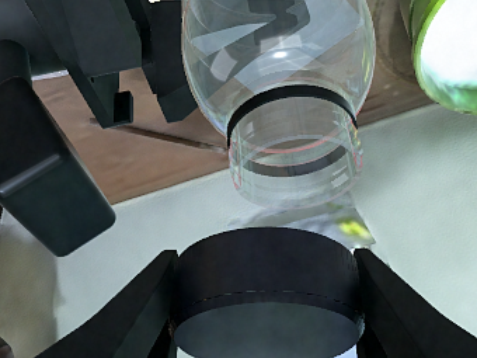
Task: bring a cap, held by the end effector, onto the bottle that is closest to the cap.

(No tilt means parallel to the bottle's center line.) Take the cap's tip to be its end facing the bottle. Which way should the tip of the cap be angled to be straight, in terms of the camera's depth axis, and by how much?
Toward the camera, 2°
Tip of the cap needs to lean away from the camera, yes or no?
No
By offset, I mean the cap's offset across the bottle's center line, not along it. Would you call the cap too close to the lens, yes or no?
Yes
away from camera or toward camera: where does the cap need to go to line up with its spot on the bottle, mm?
away from camera, 18.4 mm
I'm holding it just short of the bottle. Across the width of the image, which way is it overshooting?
To the left.
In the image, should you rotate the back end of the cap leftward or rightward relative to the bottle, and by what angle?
Rightward, 4°
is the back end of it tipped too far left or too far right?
left
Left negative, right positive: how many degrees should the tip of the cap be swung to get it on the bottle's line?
-4°
